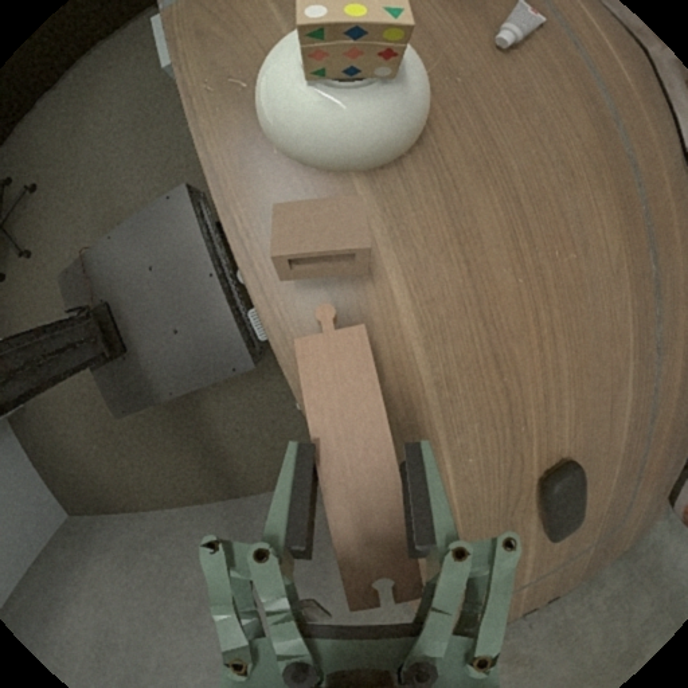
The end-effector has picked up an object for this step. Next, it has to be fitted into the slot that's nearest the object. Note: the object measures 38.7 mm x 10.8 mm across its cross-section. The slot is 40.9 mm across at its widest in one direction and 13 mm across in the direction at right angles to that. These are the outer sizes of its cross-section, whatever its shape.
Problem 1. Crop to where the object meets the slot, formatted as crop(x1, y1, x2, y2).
crop(140, 230, 500, 590)
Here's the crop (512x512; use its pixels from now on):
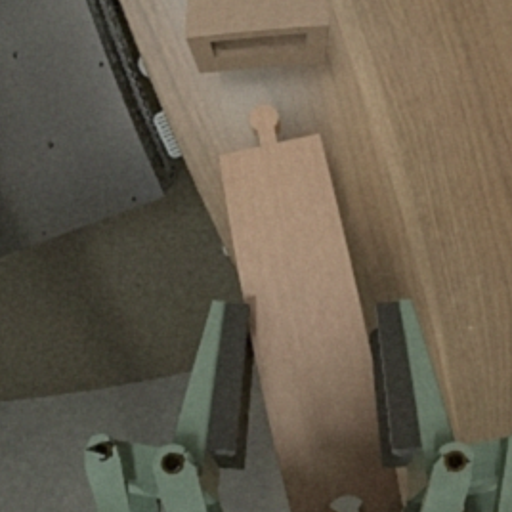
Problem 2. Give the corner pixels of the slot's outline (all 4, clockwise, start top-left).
(209, 41), (307, 33), (306, 50), (215, 58)
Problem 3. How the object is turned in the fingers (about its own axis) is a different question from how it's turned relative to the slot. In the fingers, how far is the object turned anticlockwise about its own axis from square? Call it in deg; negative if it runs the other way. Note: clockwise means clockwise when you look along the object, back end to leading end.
1.7
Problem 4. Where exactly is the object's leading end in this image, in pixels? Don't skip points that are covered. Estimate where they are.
(262, 110)
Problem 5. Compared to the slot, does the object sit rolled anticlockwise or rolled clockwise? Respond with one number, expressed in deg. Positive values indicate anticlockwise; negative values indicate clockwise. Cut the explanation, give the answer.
3.1
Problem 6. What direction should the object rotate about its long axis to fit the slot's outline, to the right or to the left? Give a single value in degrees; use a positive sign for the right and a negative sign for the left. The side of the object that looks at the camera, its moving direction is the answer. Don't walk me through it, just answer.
3.1
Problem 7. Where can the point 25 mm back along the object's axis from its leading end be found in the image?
(274, 168)
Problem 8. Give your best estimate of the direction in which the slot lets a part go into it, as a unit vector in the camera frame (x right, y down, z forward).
[-0.08, -0.94, 0.32]
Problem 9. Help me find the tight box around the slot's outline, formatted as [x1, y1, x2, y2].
[209, 33, 307, 58]
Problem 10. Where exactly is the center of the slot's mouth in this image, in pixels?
(259, 45)
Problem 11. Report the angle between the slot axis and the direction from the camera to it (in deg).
55.7
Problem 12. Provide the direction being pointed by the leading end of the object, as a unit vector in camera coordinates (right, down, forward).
[-0.20, -0.92, 0.33]
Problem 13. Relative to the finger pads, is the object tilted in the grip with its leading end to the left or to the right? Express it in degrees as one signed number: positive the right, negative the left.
-11.4
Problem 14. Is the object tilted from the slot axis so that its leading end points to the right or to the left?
Left
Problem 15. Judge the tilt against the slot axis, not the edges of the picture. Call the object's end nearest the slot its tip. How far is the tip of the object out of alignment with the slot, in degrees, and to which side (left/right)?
6.7 degrees, left
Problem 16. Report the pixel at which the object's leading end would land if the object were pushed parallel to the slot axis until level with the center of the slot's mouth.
(258, 45)
